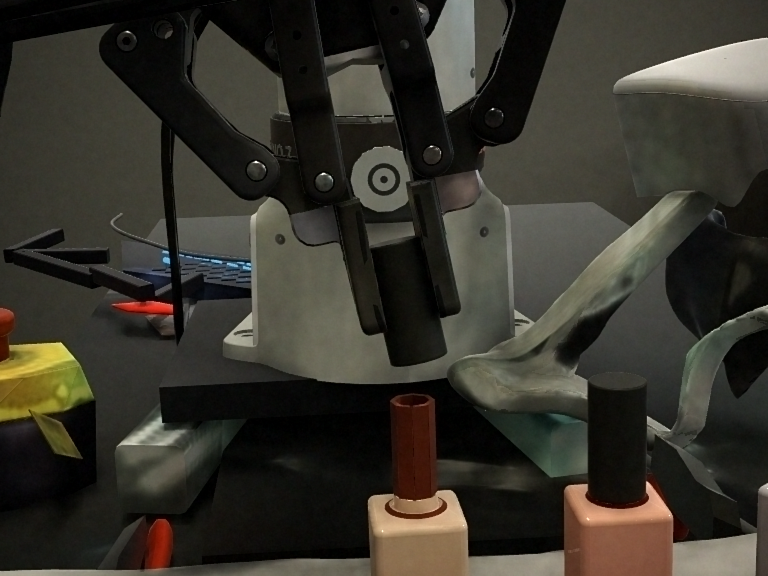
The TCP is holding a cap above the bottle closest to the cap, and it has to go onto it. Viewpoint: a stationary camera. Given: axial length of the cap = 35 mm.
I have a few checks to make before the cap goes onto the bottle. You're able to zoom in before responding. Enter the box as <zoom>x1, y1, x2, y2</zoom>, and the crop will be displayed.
<zoom>300, 210, 530, 440</zoom>
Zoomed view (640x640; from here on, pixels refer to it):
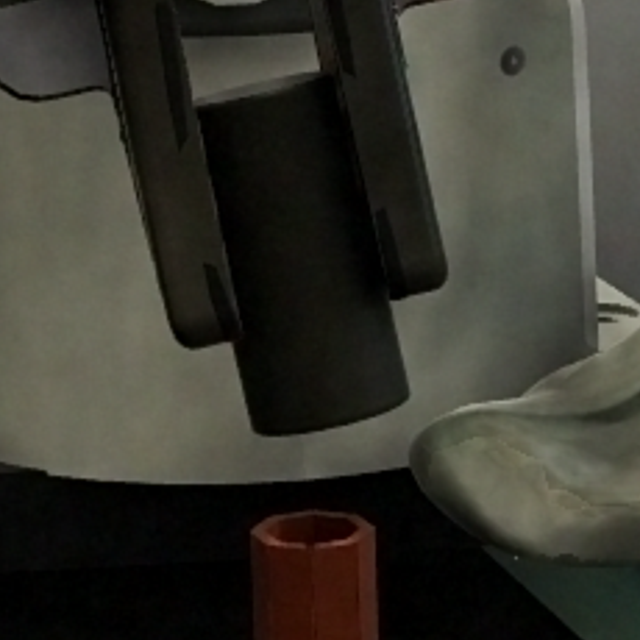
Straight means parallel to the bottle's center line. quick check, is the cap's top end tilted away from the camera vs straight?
yes
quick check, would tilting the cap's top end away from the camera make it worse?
yes
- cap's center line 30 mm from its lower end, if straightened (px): (322, 129)
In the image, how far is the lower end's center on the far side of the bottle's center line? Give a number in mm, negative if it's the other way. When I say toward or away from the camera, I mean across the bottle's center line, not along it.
4.7
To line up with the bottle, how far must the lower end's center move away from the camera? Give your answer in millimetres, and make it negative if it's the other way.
-4.7
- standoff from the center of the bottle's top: 10.9 mm
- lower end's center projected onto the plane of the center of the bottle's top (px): (335, 514)
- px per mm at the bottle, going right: 9.7
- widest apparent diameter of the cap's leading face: 163 px
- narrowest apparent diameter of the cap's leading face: 29 px
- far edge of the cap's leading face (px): (332, 399)
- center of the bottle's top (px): (312, 529)
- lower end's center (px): (331, 414)
